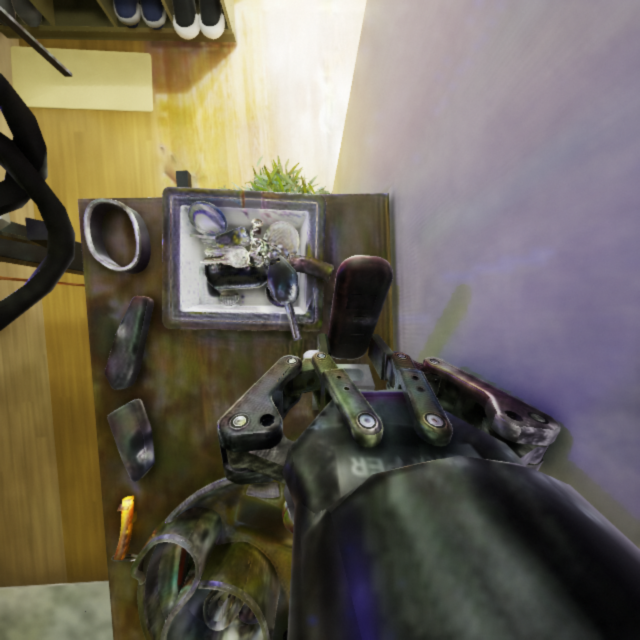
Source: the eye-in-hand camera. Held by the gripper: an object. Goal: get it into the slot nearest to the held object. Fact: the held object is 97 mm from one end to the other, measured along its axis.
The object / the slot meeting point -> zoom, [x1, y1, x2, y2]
[220, 210, 420, 410]
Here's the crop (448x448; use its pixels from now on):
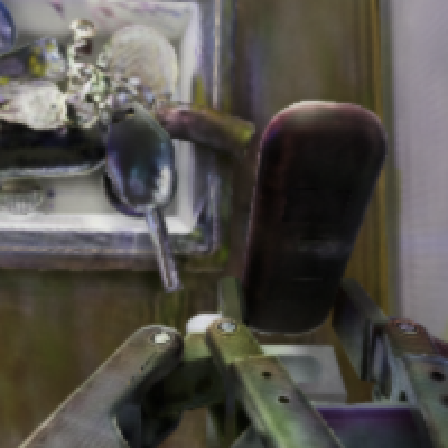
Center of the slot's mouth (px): [279, 367]
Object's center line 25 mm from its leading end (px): [289, 286]
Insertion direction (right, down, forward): [-0.05, 0.82, 0.57]
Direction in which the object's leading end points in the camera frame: [-0.06, 0.73, 0.68]
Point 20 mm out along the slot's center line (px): [285, 335]
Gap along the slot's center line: 21 mm
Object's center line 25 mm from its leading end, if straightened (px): [288, 280]

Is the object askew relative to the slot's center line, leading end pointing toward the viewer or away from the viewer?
Away

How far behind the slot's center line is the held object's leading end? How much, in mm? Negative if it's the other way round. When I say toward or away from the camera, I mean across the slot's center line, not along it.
3

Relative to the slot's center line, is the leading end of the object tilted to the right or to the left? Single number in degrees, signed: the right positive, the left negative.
-2.3
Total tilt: 8.1 degrees
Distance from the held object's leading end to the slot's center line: 4 mm
